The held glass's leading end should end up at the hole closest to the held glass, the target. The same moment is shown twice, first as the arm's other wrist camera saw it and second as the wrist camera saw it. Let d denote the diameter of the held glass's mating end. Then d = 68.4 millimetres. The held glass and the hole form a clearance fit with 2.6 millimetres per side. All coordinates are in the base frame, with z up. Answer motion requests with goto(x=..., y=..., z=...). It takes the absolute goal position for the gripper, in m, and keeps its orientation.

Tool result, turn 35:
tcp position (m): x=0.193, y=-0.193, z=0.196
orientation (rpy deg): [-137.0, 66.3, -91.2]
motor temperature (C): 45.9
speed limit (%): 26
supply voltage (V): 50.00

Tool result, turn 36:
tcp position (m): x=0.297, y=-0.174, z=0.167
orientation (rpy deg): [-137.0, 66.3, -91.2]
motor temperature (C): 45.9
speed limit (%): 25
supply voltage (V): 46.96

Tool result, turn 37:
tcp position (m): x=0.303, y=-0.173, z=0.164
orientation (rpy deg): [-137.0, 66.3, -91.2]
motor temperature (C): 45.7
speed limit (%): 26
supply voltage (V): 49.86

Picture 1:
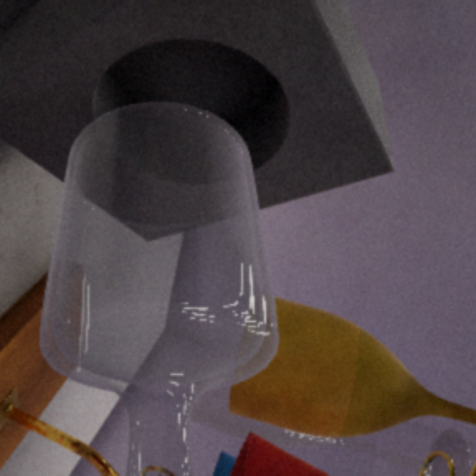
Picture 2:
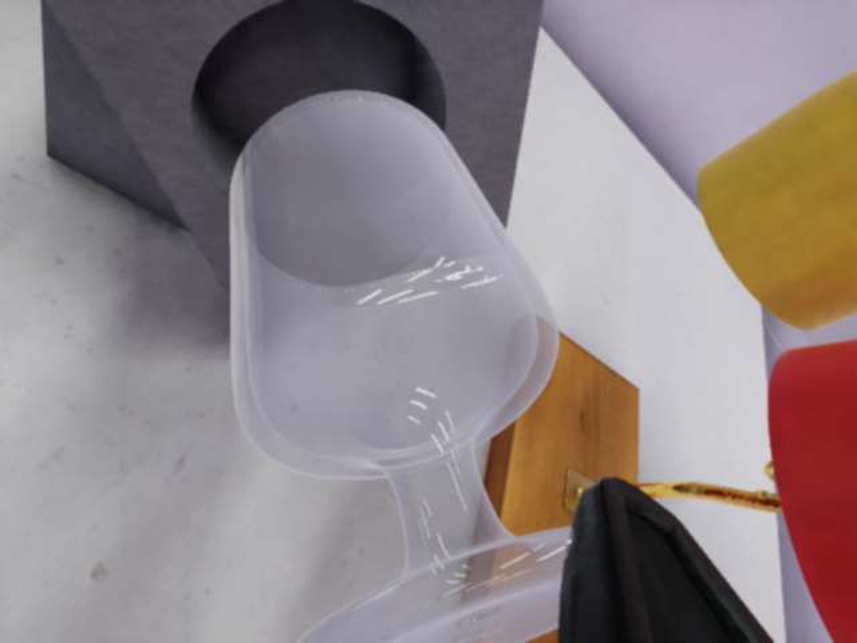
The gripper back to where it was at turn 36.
goto(x=0.297, y=-0.174, z=0.167)
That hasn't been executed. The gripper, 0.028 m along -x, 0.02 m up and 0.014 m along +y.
goto(x=0.275, y=-0.159, z=0.184)
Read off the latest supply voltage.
49.86 V
